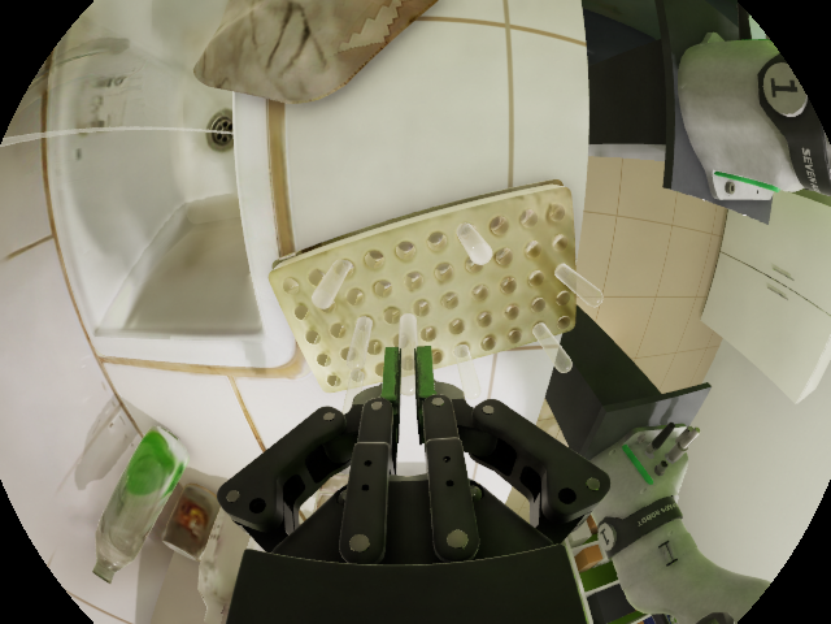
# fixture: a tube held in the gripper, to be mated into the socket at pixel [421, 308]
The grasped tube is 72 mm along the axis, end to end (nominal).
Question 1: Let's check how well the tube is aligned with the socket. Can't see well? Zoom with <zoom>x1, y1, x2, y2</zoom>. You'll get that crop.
<zoom>340, 250, 470, 380</zoom>
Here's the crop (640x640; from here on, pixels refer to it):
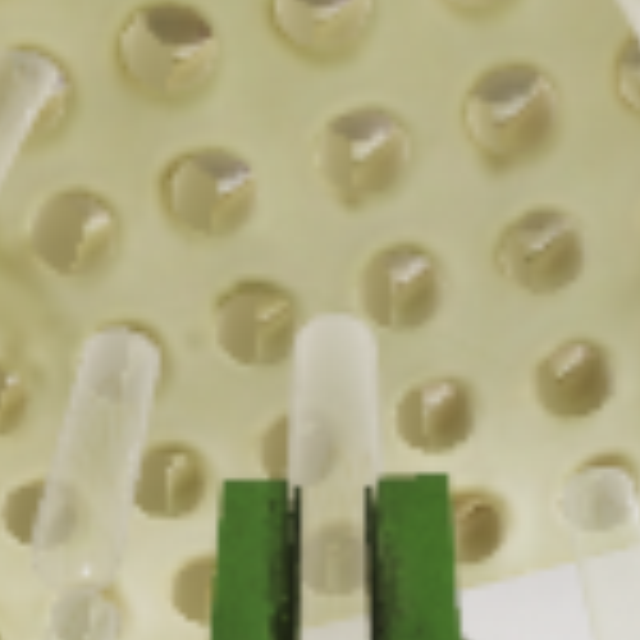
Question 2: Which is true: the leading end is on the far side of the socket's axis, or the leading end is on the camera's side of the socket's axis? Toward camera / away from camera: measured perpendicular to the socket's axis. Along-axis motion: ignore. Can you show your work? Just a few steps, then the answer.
Leading end at (335, 350), socket at (400, 291)
Gap along the axis ≈ 11.4 mm
Pushed straight in, it lands at (334, 312)
Its miss has a component of 17.4 px away from the camera
Scale that way ≈ 6.34 px/mm
Offset = 17.4 / 6.34 = 2.7 mm
Answer: far side
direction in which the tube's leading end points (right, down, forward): [-0.02, -0.43, 0.90]
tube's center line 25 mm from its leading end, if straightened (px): (336, 449)
